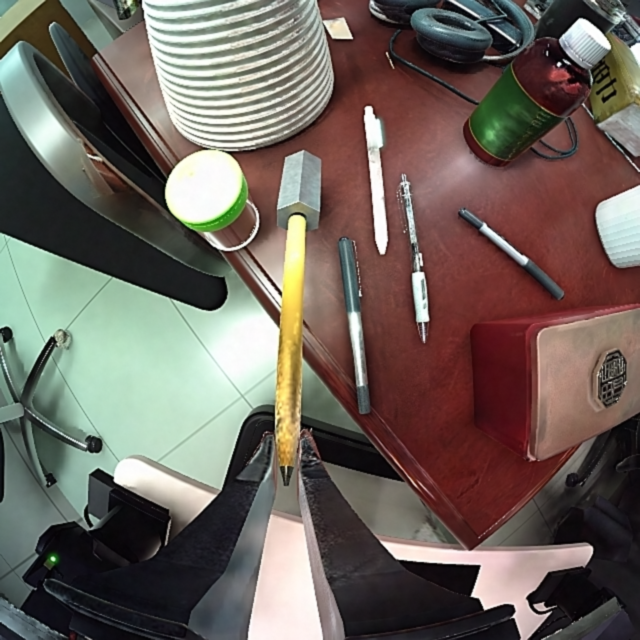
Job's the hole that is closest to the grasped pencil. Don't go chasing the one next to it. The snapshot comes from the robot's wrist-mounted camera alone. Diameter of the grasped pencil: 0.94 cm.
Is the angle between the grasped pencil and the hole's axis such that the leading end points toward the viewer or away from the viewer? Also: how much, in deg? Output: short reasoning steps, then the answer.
If it were straight, the grasped pencil would be seen about 45° from end-on
It's seen about 37° from end-on
Its rear end leans 45 - 37 = 8° toward the viewer, so its leading end points away from the viewer
Final answer: away, 8°
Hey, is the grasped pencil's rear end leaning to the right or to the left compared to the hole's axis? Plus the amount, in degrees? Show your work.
Leading end at [297, 221]
50 mm back along its center line: [293, 288]
If it were straight, that would be at [291, 298]
The difference has a component of 1.4 px to the right
At about 2.19 px/mm, that's 1.4 / 2.19 = 0.6 mm
Its rear end leans asin(0.6 / 50) = 1° that way, so its leading end points to the left
Final answer: right, 1°
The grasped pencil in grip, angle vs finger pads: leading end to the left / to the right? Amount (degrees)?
0°
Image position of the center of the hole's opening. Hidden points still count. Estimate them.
[298, 219]
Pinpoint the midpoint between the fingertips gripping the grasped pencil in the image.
[287, 446]
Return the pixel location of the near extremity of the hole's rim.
[298, 212]
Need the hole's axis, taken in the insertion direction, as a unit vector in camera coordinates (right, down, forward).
[0.02, -0.89, 0.46]
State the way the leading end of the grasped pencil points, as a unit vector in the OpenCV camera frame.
[-0.01, -0.81, 0.58]
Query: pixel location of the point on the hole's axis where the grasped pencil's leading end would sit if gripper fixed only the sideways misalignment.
[297, 222]
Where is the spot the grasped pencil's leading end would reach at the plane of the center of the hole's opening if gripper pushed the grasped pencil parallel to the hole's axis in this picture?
[297, 218]
